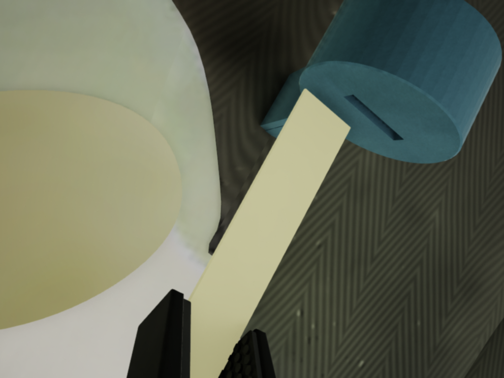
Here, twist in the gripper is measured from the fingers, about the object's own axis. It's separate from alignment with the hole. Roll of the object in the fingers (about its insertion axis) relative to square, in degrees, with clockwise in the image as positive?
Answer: 6.2°

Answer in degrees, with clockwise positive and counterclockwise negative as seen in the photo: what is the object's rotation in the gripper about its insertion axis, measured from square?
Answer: +6.2°

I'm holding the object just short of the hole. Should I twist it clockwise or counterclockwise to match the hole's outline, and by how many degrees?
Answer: Counterclockwise, 6.1 degrees.

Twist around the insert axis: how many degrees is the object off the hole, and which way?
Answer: 6.1°, clockwise

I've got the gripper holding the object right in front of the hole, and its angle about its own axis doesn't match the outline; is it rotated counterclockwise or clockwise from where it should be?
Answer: It's rotated 6.1° clockwise from where it should be.

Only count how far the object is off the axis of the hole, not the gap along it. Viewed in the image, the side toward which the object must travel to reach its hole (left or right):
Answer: Right

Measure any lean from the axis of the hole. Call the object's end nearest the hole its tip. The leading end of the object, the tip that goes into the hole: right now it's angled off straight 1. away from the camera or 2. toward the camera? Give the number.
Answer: 2

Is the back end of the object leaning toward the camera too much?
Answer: No

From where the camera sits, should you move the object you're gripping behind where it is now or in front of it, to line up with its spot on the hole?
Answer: Behind
